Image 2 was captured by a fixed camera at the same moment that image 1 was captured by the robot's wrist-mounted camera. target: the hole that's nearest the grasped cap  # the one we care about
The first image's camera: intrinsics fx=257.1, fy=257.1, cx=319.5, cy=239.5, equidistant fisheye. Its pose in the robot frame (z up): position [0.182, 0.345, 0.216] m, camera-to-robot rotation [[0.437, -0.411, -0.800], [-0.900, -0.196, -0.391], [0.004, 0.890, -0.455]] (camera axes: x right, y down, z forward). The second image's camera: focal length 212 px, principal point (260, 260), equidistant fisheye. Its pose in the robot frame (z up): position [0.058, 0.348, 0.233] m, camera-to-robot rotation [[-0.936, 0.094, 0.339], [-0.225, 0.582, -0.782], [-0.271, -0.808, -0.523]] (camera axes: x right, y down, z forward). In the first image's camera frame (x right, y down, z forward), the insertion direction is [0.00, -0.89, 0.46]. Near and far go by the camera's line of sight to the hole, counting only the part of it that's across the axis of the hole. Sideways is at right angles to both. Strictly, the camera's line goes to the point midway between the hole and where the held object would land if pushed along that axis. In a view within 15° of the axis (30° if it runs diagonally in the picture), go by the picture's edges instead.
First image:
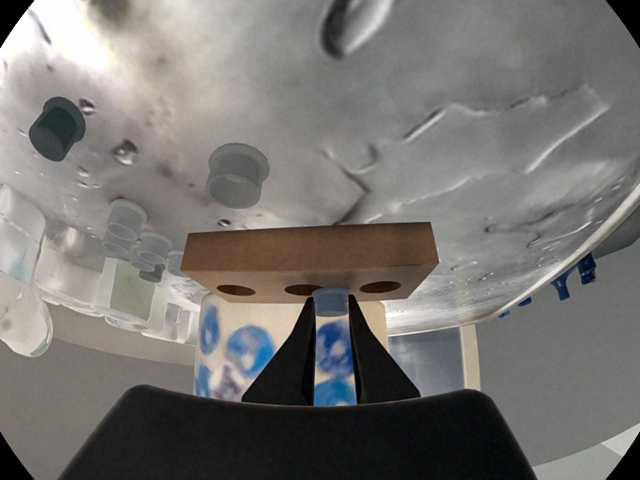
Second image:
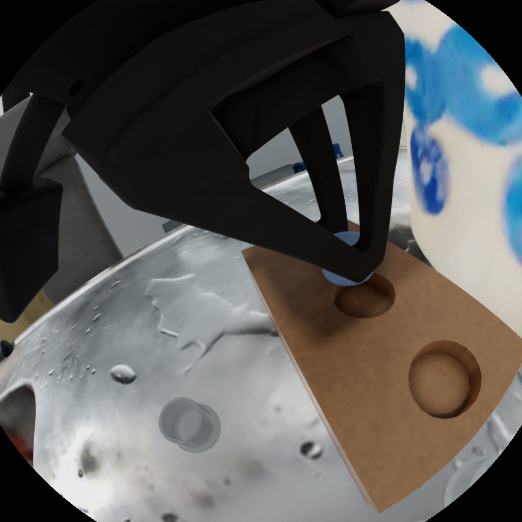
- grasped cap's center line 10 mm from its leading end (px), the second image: (347, 249)
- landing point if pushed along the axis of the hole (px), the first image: (330, 291)
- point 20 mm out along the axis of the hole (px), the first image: (305, 324)
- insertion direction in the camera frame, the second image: [0.27, 0.81, 0.52]

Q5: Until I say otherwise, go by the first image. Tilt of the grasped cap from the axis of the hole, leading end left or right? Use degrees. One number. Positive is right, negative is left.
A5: -1
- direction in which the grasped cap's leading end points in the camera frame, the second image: [0.28, 0.82, 0.51]
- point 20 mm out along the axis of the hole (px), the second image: (364, 247)
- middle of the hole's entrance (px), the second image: (363, 292)
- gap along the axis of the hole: 1 mm
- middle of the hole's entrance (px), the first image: (305, 290)
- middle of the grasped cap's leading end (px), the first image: (330, 292)
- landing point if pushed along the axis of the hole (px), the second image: (348, 270)
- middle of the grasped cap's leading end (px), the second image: (348, 268)

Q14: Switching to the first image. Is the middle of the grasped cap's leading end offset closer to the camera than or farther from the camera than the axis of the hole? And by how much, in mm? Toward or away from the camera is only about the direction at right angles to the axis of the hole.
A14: farther, 2 mm

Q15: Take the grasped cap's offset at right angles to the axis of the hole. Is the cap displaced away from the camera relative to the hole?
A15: Yes

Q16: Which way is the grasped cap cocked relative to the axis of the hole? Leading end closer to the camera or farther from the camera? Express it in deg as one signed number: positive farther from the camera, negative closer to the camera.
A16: 0

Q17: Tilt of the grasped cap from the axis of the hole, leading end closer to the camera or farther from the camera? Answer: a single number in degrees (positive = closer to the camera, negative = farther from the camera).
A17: 0
